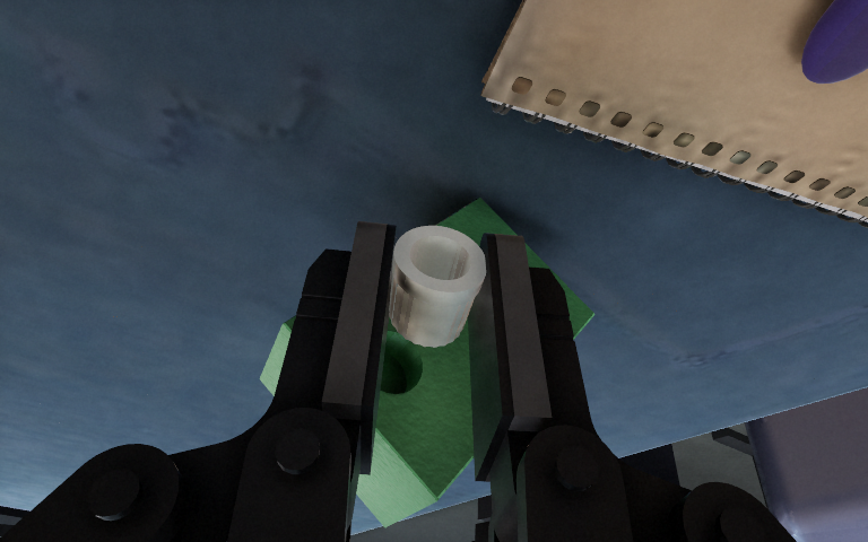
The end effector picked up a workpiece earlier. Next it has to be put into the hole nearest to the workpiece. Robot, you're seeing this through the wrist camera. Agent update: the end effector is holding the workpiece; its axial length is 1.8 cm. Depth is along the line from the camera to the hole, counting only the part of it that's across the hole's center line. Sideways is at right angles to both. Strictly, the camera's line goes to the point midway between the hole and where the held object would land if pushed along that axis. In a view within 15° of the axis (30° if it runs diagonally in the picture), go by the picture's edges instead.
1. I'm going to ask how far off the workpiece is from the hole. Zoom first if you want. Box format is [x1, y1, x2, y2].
[300, 190, 550, 440]
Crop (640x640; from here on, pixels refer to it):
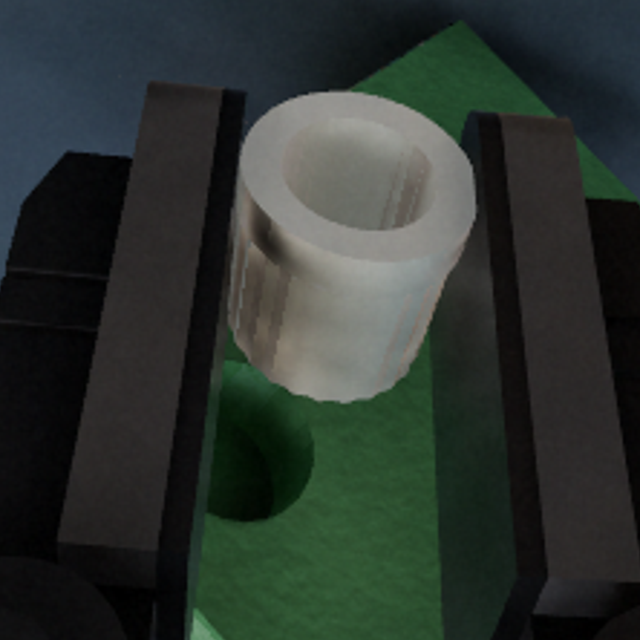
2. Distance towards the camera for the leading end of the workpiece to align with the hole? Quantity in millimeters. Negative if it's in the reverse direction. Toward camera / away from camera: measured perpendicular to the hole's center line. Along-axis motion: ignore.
-5.4
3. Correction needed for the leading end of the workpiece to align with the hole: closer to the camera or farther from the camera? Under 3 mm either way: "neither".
farther
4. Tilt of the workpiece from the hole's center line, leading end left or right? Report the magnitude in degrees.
16 deg right
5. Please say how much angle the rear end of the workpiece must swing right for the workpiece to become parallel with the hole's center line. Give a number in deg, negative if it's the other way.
16
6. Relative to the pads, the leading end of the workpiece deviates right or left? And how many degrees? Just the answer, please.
4 deg left
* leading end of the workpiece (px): (321, 338)
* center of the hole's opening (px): (233, 438)
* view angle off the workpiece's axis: 39 deg
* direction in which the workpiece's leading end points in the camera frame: [-0.17, 0.68, 0.71]
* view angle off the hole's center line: 31 deg
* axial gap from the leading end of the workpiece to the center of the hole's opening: 28.1 mm
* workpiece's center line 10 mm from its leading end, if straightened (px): (377, 272)
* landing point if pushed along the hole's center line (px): (201, 479)
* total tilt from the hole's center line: 16 deg
